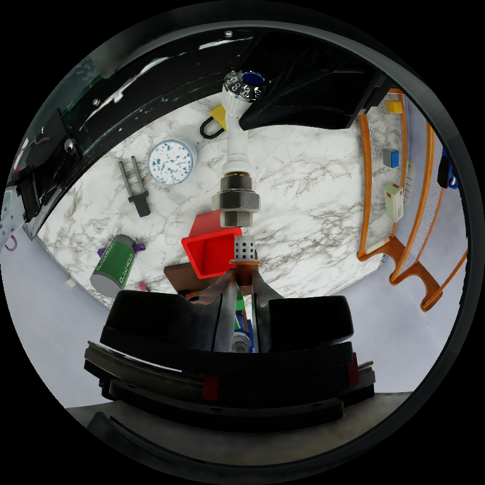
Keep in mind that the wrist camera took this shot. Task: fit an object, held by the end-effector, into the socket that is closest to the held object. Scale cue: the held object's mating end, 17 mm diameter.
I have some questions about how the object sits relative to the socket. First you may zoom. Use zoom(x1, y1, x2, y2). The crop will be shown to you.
zoom(200, 210, 300, 310)
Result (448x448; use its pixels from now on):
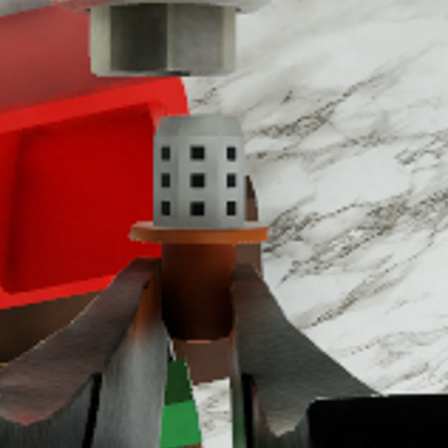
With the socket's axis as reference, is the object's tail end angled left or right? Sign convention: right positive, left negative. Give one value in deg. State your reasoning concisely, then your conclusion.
Leading end at (200, 117)
30 mm back along its center line: (199, 274)
If it were straight, that would be at (200, 270)
The difference has a component of 1.6 px left
At about 5.18 px/mm, that's 1.6 / 5.18 = 0.3 mm
Its tail end leans asin(0.3 / 30) = 1° that way, so its leading end points right
Final answer: -1
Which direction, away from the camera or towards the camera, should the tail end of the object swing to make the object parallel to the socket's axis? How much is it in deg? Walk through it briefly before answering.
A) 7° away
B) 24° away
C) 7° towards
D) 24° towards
If it were straight, the object would be seen about 93° from end-on
It's seen about 86° from end-on
Its tail end leans 93 - 86 = 7° towards the camera, so its leading end points away from the camera
Final answer: A
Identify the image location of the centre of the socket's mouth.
(164, 75)
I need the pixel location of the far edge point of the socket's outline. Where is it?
(165, 76)
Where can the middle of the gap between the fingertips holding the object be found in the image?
(198, 251)
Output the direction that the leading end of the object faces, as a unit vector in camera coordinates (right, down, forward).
[0.00, -1.00, 0.03]
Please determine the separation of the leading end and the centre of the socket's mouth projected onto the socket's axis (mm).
7.9
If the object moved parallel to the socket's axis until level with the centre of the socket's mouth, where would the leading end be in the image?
(199, 75)
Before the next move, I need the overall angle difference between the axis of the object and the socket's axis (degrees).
7
